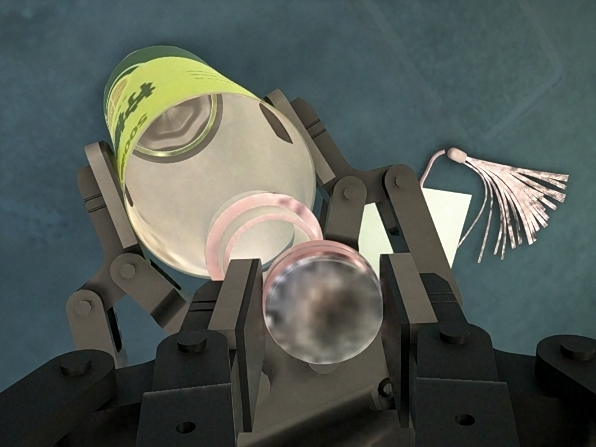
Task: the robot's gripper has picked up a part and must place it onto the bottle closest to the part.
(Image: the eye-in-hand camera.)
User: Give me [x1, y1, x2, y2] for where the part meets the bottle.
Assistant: [190, 130, 440, 380]
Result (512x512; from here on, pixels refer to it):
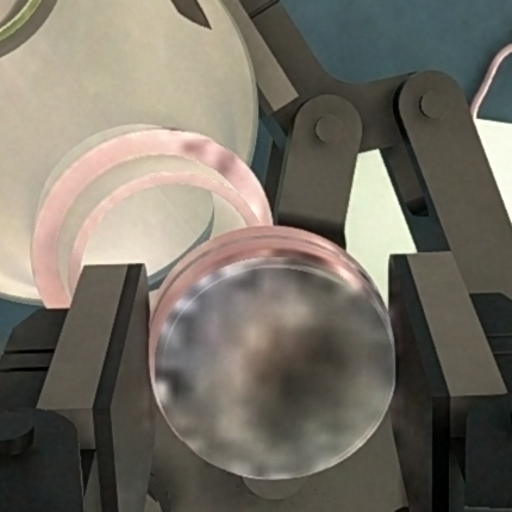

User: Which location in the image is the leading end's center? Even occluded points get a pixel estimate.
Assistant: (268, 341)

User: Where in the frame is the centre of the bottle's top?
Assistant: (169, 269)

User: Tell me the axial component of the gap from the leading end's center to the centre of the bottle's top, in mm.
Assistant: 12 mm

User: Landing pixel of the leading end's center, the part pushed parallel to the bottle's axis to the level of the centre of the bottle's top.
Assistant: (241, 301)

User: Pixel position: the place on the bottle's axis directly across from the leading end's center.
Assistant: (192, 307)

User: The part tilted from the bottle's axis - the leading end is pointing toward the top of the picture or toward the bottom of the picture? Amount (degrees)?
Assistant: Down, 3 degrees

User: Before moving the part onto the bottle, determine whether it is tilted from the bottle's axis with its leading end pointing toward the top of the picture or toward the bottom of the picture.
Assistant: Down

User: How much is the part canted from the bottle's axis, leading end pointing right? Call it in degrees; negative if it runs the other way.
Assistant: 16

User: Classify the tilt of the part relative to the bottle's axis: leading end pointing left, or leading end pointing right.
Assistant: Right

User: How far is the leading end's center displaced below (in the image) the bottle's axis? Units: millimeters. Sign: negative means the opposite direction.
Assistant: 5

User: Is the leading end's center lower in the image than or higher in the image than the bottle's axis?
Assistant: Lower
